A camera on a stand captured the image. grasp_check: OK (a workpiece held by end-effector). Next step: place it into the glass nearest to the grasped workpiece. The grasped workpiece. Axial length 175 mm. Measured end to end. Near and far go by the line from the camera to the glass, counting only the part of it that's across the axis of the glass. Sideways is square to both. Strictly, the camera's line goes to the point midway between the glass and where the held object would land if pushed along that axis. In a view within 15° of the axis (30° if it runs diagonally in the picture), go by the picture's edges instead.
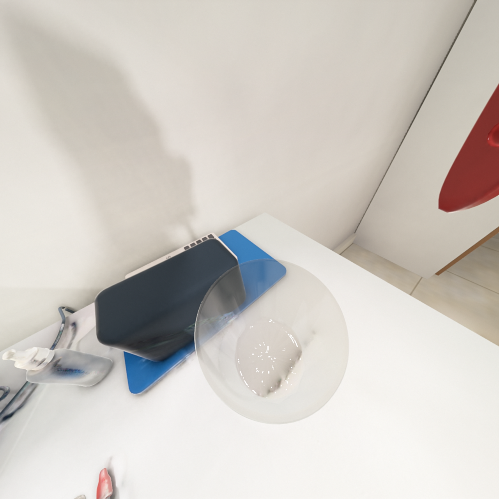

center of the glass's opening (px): [266, 312]
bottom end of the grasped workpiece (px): [450, 209]
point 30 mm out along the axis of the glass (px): [265, 285]
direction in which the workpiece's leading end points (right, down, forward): [0.12, 0.72, 0.68]
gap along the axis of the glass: 64.7 mm
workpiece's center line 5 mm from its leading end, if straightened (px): [472, 188]
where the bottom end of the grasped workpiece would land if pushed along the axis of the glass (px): [346, 317]

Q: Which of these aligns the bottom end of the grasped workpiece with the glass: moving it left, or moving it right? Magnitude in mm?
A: left, 36.6 mm
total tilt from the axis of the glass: 2°
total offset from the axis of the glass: 42.3 mm
